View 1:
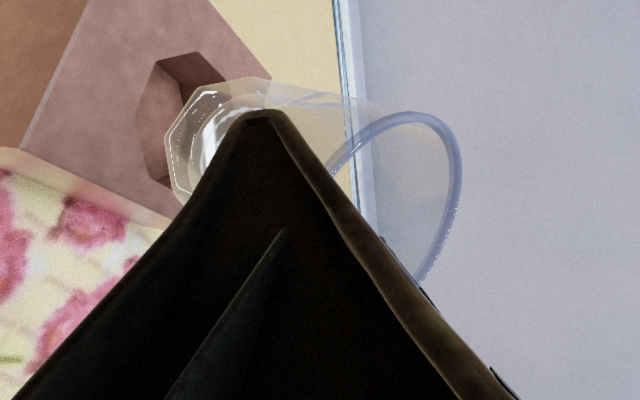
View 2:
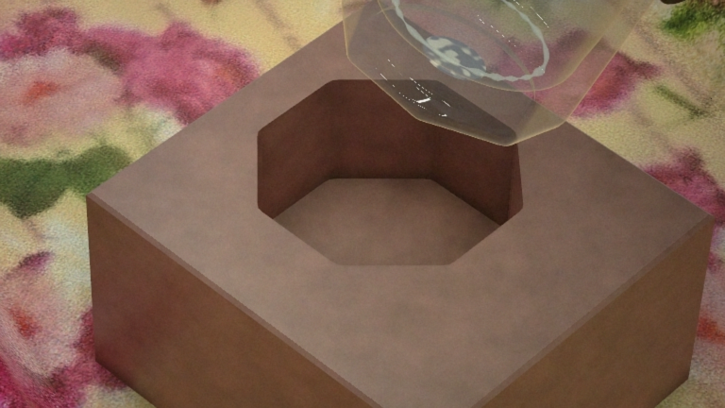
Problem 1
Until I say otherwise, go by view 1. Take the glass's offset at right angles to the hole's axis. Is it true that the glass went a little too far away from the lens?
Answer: No

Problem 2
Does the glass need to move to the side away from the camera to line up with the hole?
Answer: Yes

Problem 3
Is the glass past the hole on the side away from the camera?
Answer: No

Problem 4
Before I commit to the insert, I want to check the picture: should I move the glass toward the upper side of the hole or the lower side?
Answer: Move it toward the upper side in the picture.

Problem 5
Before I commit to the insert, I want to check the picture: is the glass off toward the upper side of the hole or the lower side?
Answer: It's off toward the lower side in the picture.

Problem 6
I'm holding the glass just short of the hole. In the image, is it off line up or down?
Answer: down

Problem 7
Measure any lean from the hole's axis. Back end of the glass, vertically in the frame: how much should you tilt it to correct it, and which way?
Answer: 15°, up

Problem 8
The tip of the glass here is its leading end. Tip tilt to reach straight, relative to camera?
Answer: 18° toward the camera.
